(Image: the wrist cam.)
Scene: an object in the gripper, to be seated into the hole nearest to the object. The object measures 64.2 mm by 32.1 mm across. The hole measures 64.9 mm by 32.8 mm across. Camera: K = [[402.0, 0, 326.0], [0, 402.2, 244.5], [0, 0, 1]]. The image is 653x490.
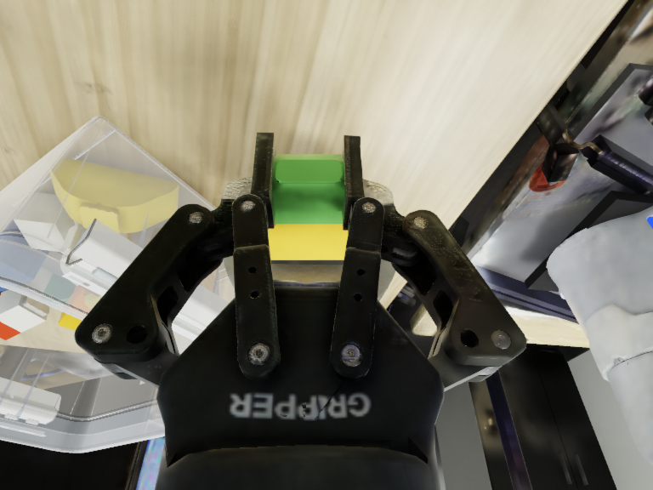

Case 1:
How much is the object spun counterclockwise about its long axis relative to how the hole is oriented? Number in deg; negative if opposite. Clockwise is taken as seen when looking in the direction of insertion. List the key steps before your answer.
Across its leading end, its midline runs from [257, 235] to [365, 234]
Matched to the hole, that would run from [257, 234] to [365, 235]
So it's rolled about 1° counterclockwise
Answer: 1
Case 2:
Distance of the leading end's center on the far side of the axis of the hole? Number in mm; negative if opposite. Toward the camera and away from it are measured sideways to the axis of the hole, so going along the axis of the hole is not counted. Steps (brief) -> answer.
Leading end at [311, 234], hole at [311, 239]
Gap along the axis ≈ 14.8 mm
Pushed straight in, it lands at [311, 244]
Its miss has a component of 4.3 px toward the camera
Scale that way ≈ 1.47 px/mm
Offset = 4.3 / 1.47 = 2.9 mm
Answer: -2.9
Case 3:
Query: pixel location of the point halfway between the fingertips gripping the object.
[310, 149]
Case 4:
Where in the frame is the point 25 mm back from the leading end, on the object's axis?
[310, 216]
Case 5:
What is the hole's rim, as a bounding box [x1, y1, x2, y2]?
[258, 215, 363, 265]
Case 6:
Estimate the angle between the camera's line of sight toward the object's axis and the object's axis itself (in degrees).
23
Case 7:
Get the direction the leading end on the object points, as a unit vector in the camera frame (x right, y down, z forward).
[-0.02, 0.37, 0.93]
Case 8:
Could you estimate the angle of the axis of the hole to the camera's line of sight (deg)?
22
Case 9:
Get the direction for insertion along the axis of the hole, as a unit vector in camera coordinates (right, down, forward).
[-0.03, 0.37, 0.93]
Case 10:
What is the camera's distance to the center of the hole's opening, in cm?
25.4 cm
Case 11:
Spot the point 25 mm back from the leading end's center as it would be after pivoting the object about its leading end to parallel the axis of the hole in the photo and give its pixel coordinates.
[311, 216]
